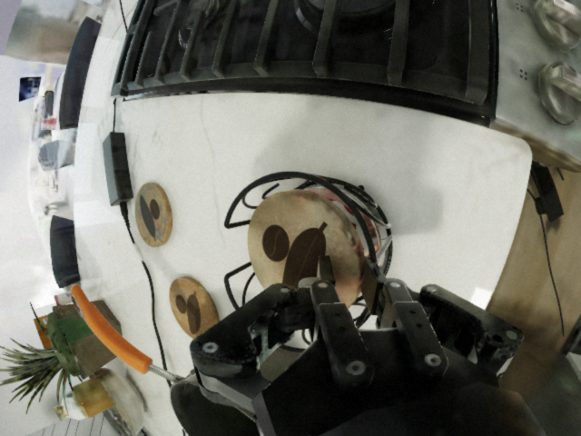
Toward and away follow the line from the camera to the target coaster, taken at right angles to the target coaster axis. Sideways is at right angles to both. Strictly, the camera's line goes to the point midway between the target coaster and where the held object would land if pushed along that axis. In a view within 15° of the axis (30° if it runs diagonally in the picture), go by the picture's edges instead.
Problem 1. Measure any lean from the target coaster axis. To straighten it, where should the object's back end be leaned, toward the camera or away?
It should be leaned toward the camera.
